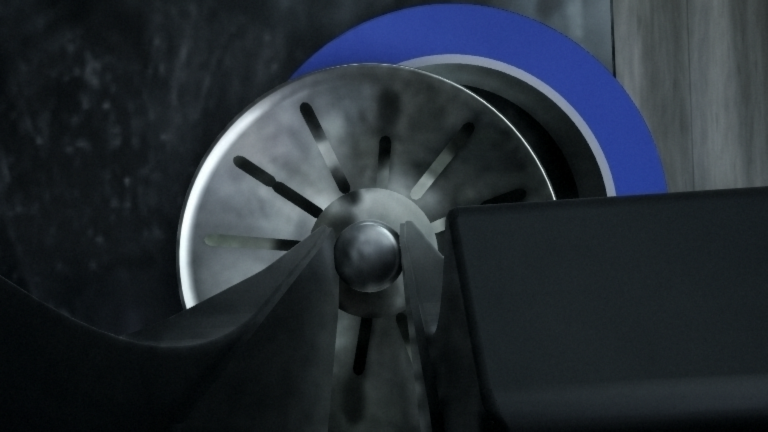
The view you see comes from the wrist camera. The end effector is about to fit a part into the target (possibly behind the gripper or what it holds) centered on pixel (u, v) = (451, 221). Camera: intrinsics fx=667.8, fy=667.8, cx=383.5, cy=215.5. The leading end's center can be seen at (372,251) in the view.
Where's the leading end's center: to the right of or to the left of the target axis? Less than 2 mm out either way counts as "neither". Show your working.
Leading end at (372,251), target at (451,221)
Gap along the axis ≈ 5.0 mm
Pushed straight in, it lands at (372,250)
Its miss has a component of 78.3 px left
Scale that way ≈ 4.11 px/mm
Offset = 78.3 / 4.11 = 19.1 mm
=> left
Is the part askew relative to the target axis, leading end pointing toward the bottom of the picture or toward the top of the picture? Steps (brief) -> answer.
Leading end at (372,251)
10 mm back along its center line: (370,256)
If it were straight, that would be at (371,253)
The difference has a component of 2.2 px toward the bottom of the picture
At about 4.52 px/mm, that's 2.2 / 4.52 = 0.5 mm
Its back end leans asin(0.5 / 10) = 3° that way, so its leading end points toward the top of the picture
=> up
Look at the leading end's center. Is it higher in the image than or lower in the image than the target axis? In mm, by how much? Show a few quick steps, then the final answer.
Leading end at (372,251), target at (451,221)
Gap along the axis ≈ 5.0 mm
Pushed straight in, it lands at (372,250)
Its miss has a component of 28.6 px toward the bottom of the picture
Scale that way ≈ 4.11 px/mm
Offset = 28.6 / 4.11 = 7.0 mm
=> 7.0 mm lower
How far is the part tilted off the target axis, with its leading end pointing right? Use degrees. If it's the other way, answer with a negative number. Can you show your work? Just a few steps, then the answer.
Leading end at (372,251)
10 mm back along its center line: (370,256)
If it were straight, that would be at (371,253)
The difference has a component of 1.1 px left
At about 4.52 px/mm, that's 1.1 / 4.52 = 0.2 mm
Its back end leans asin(0.2 / 10) = 1° that way, so its leading end points right
=> 1
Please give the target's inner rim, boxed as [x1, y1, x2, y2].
[293, 65, 609, 380]
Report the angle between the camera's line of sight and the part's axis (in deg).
7
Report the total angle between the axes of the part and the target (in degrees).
3
